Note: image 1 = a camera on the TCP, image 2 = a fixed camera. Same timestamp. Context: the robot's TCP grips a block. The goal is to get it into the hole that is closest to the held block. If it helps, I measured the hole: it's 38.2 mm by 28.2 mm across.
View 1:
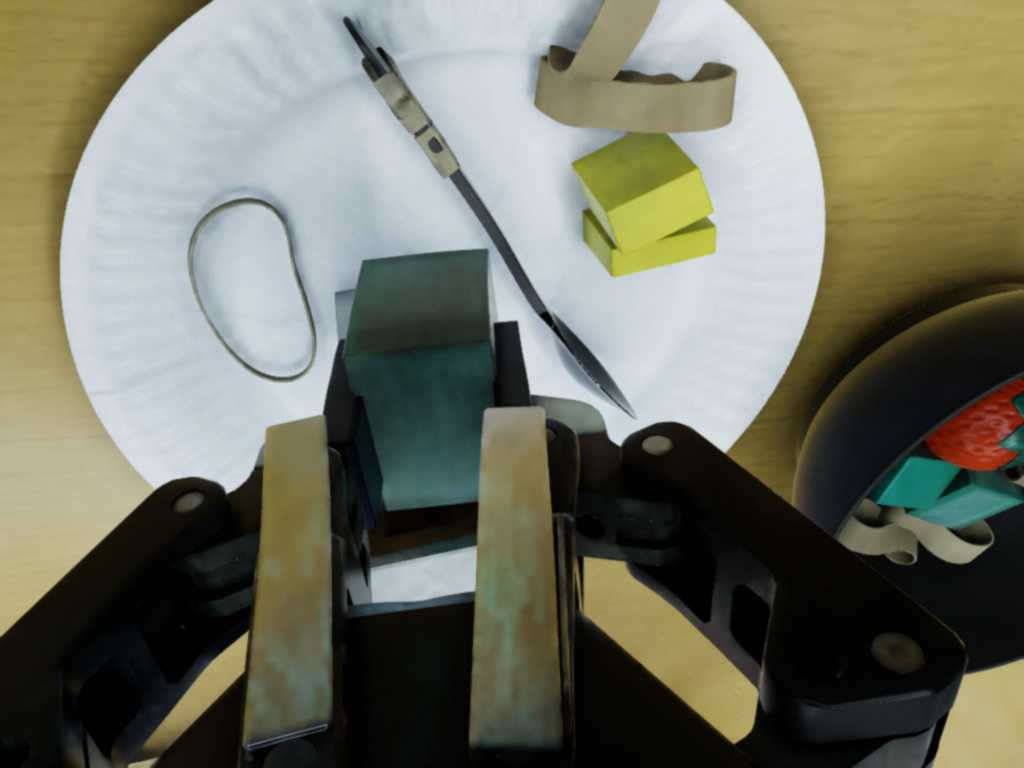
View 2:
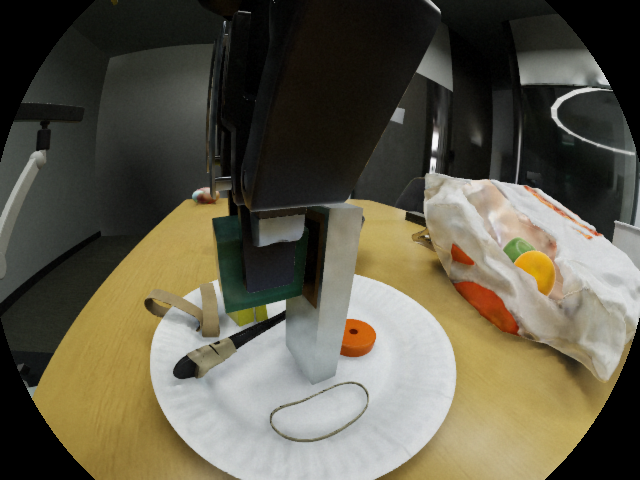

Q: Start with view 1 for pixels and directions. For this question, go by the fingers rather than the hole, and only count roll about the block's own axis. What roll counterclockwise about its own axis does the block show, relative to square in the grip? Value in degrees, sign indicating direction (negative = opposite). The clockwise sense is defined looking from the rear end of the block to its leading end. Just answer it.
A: -2

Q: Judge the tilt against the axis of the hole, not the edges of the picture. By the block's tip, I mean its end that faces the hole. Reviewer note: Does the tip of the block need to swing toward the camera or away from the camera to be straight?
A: The tip needs to swing 3° away from the camera.

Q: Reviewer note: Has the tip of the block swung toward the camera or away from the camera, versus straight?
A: The tip has swung 3° toward the camera.
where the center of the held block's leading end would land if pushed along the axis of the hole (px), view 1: (452, 460)
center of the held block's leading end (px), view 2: (295, 251)
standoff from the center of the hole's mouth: 3.1 mm
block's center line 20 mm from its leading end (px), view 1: (436, 378)

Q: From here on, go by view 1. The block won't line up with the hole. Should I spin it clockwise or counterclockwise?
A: Spin it 10° counterclockwise.

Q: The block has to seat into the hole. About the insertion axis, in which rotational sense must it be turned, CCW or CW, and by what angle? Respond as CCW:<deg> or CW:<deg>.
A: CCW:10
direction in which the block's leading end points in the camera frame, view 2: [0.86, -0.13, 0.49]
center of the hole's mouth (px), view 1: (437, 463)
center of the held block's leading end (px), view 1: (450, 450)
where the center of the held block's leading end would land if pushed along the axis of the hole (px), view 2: (300, 250)
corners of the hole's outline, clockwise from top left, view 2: (294, 210), (320, 223), (313, 299), (291, 274)
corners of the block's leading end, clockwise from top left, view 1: (398, 406), (508, 395), (513, 502), (384, 514)
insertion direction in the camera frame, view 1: [0.09, 0.78, 0.62]
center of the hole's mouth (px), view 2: (303, 253)
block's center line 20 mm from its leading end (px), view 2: (257, 257)
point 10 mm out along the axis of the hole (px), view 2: (285, 255)

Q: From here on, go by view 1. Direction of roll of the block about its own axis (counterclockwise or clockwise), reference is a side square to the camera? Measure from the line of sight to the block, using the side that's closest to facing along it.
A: clockwise
